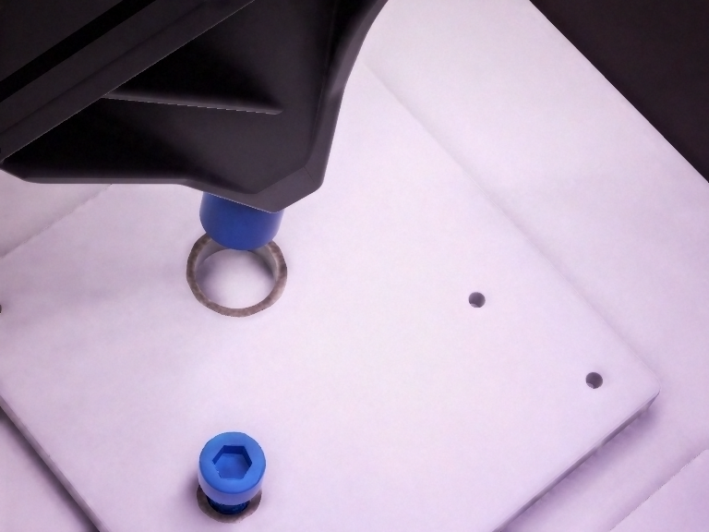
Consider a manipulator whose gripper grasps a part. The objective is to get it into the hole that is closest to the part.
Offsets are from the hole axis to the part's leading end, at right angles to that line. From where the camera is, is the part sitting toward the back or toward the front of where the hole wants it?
front
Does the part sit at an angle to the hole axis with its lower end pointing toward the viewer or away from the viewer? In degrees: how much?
7 degrees toward
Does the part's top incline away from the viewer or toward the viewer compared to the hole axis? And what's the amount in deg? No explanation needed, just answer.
7 degrees away
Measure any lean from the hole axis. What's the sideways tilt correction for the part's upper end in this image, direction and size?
Left, 5°
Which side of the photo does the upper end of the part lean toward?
The right.
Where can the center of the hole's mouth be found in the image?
(236, 270)
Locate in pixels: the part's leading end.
(240, 217)
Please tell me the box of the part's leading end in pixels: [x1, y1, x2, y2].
[199, 183, 280, 251]
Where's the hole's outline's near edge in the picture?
(232, 308)
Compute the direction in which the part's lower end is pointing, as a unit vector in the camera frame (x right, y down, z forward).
[-0.19, 0.52, 0.83]
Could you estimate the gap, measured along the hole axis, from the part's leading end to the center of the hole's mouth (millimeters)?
33.2
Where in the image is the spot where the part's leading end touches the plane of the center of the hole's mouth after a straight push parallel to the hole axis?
(233, 286)
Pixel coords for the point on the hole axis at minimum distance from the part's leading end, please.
(243, 199)
